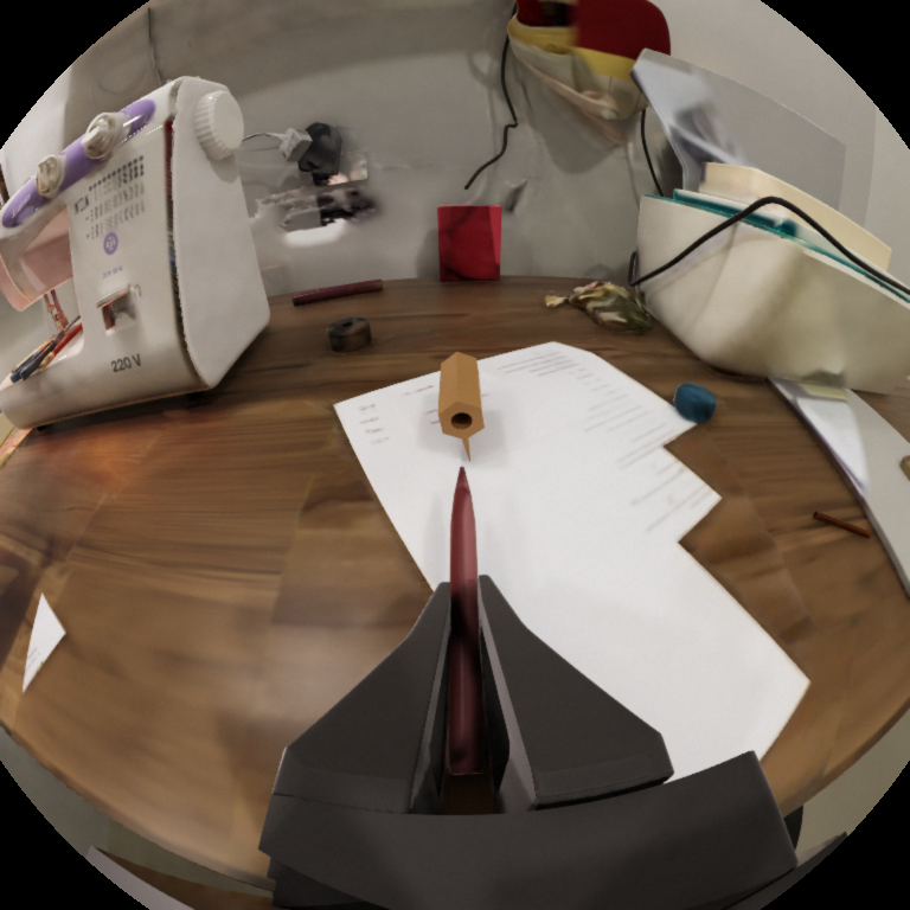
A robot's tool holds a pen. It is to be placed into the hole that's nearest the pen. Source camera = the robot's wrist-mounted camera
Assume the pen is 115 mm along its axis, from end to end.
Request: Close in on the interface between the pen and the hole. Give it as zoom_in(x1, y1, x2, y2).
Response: zoom_in(380, 390, 520, 530)
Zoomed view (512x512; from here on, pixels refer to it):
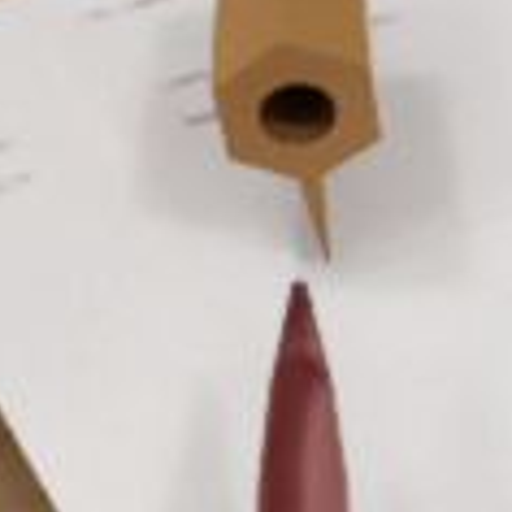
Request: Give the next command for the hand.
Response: It's lined up and straight, so guide it straight in.
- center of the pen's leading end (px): (299, 283)
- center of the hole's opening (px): (297, 114)
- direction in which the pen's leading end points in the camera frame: [0.00, -0.67, 0.74]
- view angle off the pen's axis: 43.9°
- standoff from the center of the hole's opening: 32.8 mm
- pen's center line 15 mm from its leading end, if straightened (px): (300, 380)
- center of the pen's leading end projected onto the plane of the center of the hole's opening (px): (295, 113)
